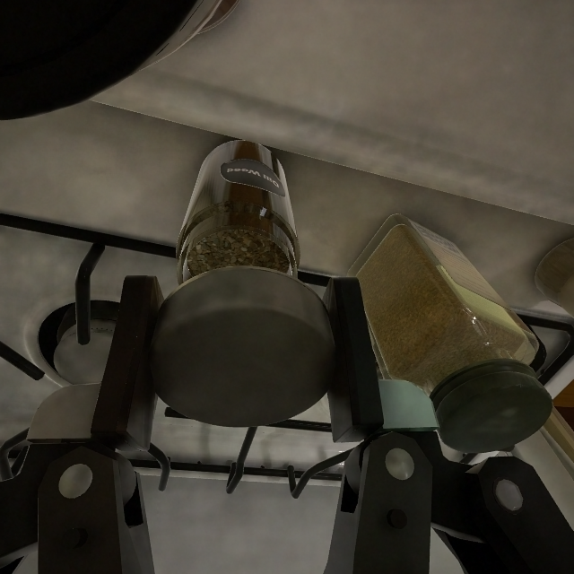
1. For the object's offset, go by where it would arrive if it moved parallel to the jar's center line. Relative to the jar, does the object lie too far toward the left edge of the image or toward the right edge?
It lies too far toward the right edge.
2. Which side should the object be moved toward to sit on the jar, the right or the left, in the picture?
left
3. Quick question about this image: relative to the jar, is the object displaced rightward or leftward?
It's displaced rightward.
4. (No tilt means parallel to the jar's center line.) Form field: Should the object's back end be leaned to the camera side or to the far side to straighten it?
The back end should be leaned 3° to the camera side.
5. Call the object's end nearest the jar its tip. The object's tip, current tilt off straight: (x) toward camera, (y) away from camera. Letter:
x
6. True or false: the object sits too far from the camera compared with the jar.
False
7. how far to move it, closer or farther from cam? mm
farther, 2.5 mm
